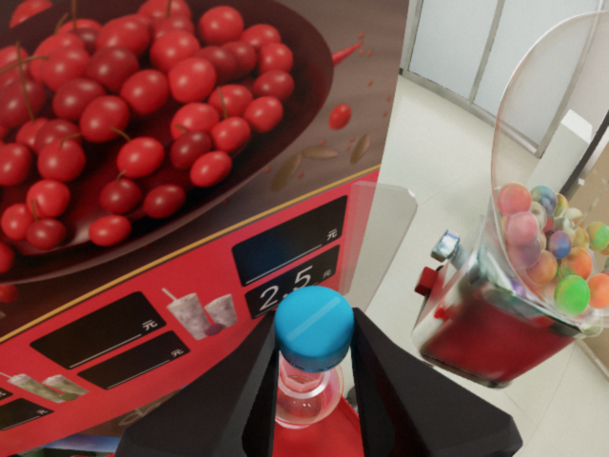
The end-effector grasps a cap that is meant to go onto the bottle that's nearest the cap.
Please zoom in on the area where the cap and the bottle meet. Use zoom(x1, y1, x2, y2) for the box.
zoom(240, 290, 360, 410)
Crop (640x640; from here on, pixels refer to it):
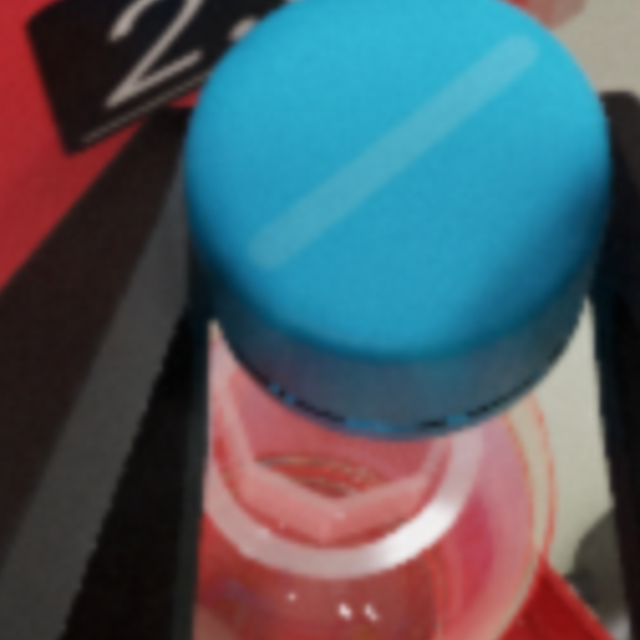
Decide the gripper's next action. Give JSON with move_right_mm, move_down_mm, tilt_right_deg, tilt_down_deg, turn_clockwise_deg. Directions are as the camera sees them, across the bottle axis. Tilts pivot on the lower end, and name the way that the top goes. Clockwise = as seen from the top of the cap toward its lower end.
{"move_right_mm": -2.8, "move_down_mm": 2.9, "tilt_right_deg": 5, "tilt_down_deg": 2, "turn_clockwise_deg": 0}
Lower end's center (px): (397, 258)
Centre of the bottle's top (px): (341, 392)
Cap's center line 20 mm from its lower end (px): (397, 152)
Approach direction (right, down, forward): [-0.05, 0.65, 0.76]
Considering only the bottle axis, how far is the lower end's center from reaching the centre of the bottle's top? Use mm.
Can't tell exactly when looking along the axis: about 19 to 35 mm. A side view would settle it.
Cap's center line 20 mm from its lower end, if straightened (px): (422, 161)
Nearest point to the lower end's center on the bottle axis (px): (362, 294)
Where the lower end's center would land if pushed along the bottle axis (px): (370, 363)
